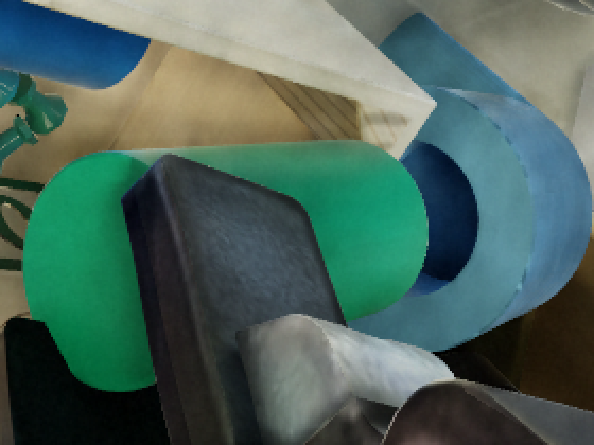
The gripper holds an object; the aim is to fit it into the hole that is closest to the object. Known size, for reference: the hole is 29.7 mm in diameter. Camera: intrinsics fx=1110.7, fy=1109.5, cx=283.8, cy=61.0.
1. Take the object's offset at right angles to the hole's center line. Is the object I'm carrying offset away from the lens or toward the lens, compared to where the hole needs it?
It's offset toward the lens.
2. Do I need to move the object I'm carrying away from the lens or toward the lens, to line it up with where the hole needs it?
I need to move it away from the lens.
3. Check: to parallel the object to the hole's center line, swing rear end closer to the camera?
Yes
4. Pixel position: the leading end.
(351, 226)
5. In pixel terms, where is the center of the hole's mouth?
(402, 217)
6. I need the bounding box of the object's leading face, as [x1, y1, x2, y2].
[278, 139, 430, 314]
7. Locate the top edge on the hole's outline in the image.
(389, 139)
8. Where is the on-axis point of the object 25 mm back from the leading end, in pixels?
(260, 243)
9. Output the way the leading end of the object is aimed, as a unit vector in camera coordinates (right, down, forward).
[0.55, 0.03, 0.83]
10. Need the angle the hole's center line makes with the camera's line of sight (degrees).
22
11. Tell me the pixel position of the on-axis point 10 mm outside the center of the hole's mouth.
(382, 220)
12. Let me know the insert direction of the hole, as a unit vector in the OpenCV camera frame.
[0.46, 0.07, 0.88]
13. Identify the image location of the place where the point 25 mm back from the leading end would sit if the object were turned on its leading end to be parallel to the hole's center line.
(276, 238)
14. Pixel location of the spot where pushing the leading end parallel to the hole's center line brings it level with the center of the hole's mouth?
(431, 213)
